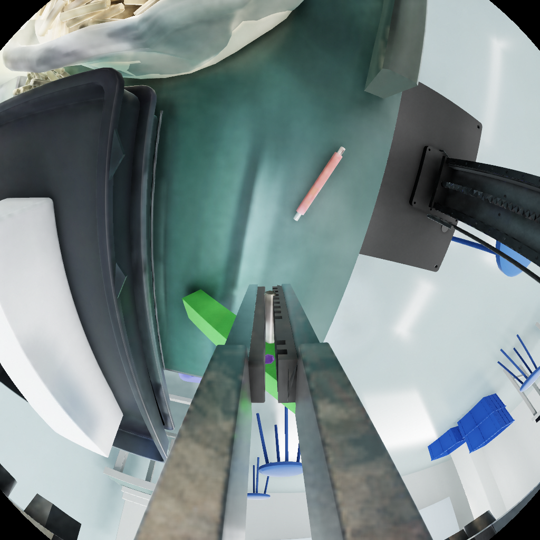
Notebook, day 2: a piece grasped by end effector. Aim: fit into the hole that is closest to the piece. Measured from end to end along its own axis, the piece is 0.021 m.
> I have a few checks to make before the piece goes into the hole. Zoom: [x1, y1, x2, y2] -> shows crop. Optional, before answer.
[230, 270, 340, 380]
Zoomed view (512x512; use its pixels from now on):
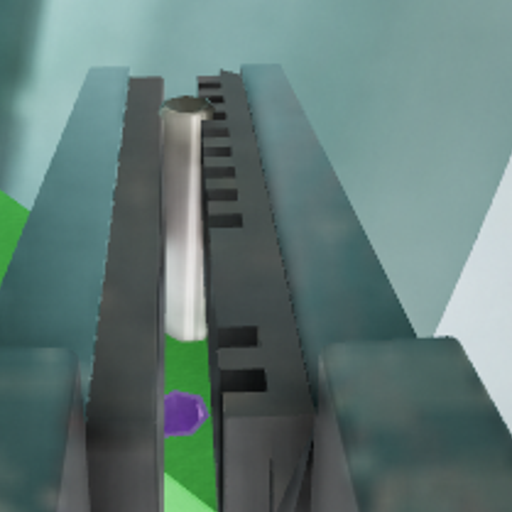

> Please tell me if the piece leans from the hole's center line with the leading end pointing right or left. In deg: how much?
6° left

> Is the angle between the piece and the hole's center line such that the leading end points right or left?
Left

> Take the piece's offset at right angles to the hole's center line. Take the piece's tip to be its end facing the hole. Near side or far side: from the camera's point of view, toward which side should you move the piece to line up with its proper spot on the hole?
Far side

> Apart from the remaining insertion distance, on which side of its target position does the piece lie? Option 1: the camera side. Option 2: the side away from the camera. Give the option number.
1

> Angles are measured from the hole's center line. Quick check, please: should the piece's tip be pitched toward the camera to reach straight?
No

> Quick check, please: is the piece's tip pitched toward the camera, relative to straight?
Yes
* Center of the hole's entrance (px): (176, 414)
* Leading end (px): (189, 329)
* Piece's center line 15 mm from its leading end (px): (187, 173)
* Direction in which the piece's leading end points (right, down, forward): [0.01, 0.96, 0.29]
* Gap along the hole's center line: 13.2 mm
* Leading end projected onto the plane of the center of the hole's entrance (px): (205, 429)
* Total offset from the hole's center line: 3.5 mm
